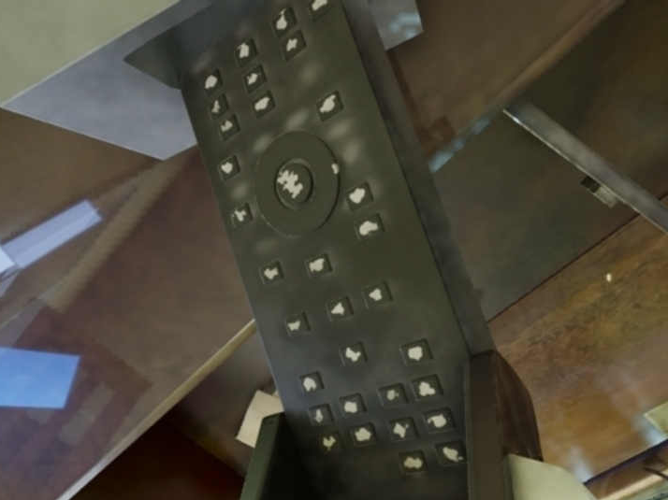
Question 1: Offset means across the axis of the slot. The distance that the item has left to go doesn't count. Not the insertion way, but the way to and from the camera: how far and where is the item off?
2.5 mm too far from the camera
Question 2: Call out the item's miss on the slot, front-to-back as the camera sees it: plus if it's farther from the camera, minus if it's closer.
+2.5 mm
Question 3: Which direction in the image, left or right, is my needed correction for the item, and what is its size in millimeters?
Left, 7.9 mm
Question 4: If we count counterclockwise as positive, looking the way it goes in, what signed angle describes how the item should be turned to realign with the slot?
-15°
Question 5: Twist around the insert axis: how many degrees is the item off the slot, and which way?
15°, counterclockwise
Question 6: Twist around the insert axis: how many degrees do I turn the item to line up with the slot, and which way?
15°, clockwise
